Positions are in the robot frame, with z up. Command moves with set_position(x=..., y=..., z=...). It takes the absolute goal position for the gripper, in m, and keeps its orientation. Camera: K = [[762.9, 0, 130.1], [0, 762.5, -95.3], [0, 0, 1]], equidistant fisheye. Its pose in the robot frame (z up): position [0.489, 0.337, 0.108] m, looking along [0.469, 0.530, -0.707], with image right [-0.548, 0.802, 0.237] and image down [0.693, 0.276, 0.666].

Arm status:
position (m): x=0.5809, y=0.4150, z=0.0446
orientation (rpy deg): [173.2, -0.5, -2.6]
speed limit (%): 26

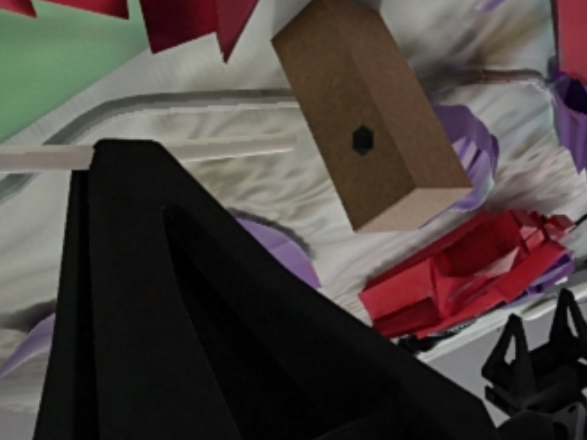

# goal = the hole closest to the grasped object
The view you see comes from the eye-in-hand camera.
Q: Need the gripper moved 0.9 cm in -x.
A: set_position(x=0.5719, y=0.4150, z=0.0446)

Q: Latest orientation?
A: [173.2, -0.5, -2.6]

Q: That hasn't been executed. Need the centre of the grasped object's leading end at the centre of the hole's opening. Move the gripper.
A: set_position(x=0.5723, y=0.4293, z=0.0490)
